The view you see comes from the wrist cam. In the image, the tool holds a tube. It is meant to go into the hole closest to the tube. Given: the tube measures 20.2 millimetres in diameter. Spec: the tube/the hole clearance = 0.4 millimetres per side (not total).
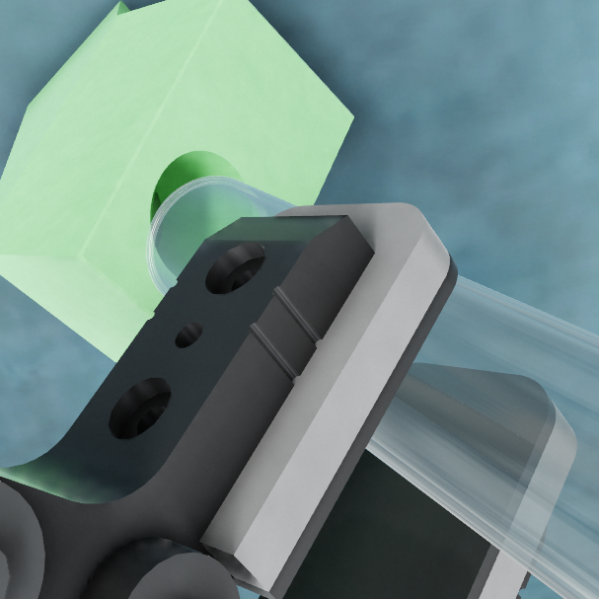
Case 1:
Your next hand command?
Tilt the tube's back end 14.8° up in the image and 14.3° farther from the camera, pivoting on its leading end. Shift the tube 3.7 mm up in the image and 6.4 mm farther from the camera. Then push it straight in.
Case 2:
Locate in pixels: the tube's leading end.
(208, 242)
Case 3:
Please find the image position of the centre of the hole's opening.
(203, 218)
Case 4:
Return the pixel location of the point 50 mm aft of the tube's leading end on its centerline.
(434, 374)
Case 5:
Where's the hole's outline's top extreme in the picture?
(202, 150)
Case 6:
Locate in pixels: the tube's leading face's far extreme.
(268, 246)
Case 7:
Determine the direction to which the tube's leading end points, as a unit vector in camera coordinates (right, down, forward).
[-0.35, -0.21, 0.92]
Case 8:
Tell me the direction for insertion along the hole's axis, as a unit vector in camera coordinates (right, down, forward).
[-0.58, 0.05, 0.82]
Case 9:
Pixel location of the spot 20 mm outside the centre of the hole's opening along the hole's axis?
(298, 215)
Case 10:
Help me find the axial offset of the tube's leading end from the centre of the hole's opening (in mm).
8.2 mm
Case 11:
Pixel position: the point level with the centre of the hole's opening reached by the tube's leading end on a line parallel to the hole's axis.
(171, 242)
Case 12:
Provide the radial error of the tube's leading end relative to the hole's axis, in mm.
7.4 mm
